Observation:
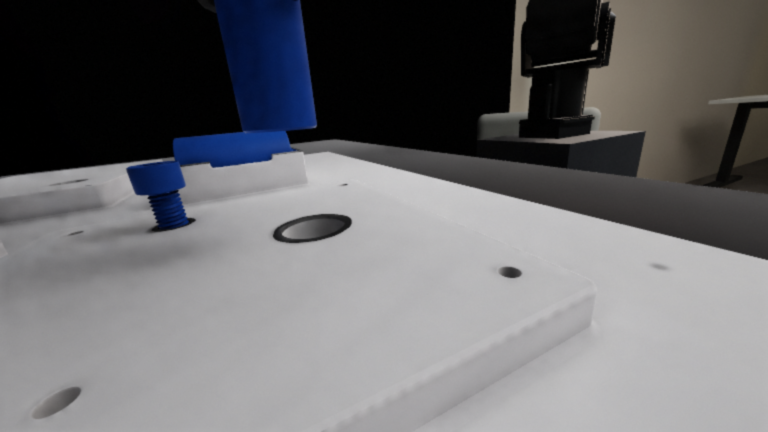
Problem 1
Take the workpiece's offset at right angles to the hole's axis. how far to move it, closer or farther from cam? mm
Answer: farther, 4.4 mm
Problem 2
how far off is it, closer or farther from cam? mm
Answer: closer, 4.4 mm
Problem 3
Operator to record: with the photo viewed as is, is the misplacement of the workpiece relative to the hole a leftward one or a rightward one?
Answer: Leftward
